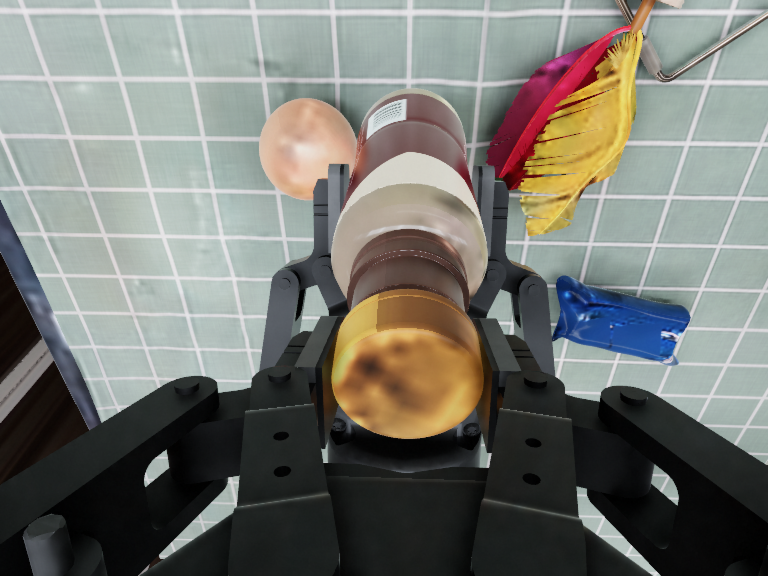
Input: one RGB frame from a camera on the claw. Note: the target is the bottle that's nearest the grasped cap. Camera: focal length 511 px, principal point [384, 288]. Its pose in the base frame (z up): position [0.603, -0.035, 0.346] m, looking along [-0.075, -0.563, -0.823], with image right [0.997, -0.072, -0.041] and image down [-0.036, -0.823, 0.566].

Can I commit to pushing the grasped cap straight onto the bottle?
No. Tilt the grasped cap's rear end 2 degrees further from the camera, pivoting on its leading end. Then guide it straight on.

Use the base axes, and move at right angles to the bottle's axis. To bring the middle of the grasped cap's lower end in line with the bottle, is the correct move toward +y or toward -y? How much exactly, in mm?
+y, 0.4 mm

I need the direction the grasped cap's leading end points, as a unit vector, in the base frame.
[0.00, -0.04, -1.00]

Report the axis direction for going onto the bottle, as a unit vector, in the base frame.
[0.00, 0.00, -1.00]

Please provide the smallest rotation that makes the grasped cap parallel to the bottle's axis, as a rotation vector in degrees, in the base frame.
[2, 0, 0]
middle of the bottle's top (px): [407, 333]
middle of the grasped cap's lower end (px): [407, 348]
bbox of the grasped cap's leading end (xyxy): [336, 288, 478, 399]
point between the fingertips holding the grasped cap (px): [407, 354]
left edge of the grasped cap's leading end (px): [337, 347]
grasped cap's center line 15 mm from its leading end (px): [407, 384]
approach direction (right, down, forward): [0.04, -0.57, 0.82]
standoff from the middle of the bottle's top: 6.1 mm
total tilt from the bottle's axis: 2 degrees
